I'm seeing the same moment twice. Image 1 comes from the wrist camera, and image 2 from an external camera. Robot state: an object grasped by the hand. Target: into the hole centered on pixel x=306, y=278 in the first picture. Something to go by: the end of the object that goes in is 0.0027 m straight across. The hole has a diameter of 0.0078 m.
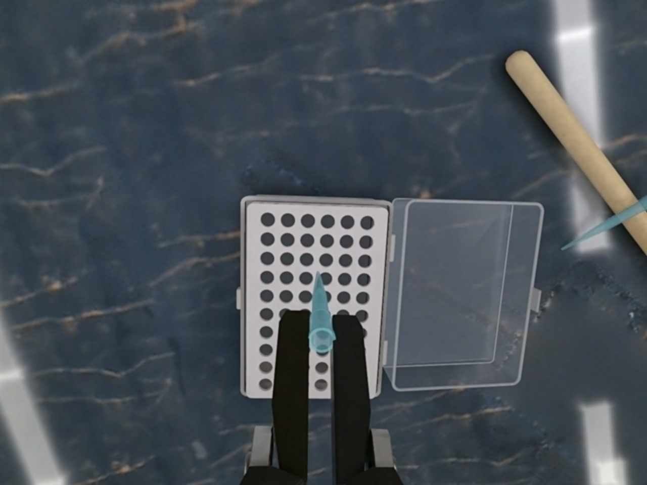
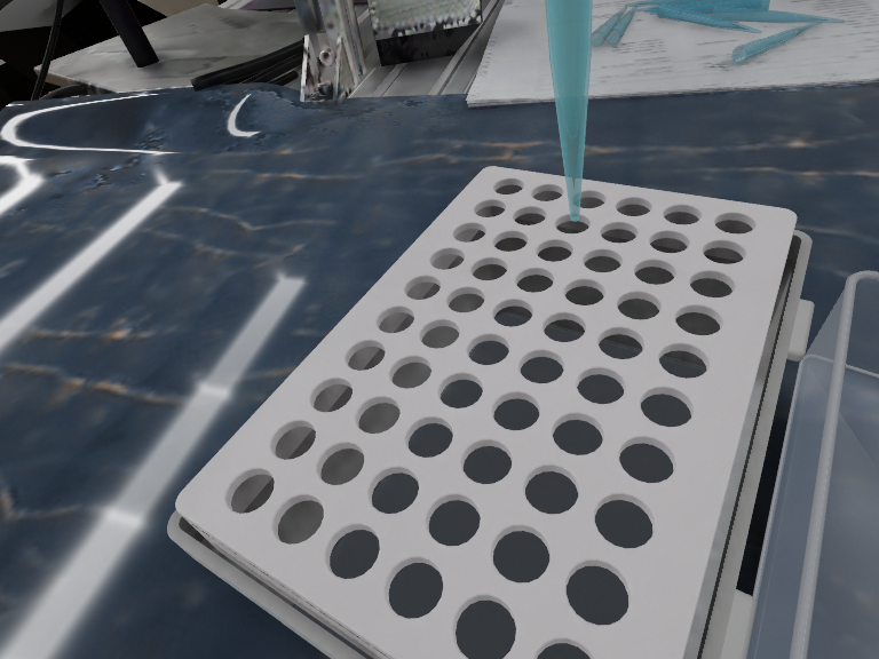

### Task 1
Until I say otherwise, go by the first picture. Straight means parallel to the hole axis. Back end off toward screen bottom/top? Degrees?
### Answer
Toward screen bottom, 5°

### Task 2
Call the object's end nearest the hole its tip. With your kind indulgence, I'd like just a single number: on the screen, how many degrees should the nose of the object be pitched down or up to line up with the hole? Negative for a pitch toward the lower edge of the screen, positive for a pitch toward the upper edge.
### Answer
-5°

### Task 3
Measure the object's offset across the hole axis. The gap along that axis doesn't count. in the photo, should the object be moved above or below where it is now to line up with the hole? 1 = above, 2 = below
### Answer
2

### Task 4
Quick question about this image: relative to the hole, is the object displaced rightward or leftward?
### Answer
It's displaced rightward.

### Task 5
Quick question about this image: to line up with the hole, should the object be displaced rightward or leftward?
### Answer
It should be displaced leftward.
